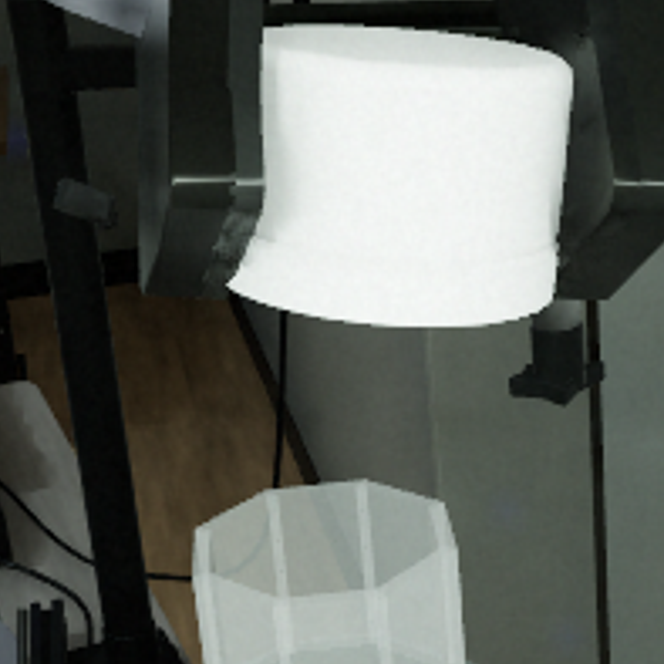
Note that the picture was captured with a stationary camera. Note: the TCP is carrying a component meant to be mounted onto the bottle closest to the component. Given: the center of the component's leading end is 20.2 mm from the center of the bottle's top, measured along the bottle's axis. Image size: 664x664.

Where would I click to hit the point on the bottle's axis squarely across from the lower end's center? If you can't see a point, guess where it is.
(300, 317)

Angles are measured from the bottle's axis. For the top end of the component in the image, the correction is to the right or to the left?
left

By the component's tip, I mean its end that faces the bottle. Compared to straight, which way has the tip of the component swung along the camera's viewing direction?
Toward the camera

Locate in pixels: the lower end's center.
(382, 279)

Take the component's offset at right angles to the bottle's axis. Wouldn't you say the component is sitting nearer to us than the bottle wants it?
No

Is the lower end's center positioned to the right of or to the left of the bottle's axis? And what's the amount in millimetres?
right, 7.2 mm

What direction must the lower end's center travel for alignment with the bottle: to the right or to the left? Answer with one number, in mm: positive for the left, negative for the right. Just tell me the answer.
7.2

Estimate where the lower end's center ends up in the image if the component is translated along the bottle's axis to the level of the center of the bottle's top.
(398, 490)

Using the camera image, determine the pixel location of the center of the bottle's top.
(321, 537)

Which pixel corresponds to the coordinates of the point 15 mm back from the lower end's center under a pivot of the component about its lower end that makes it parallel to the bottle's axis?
(369, 107)
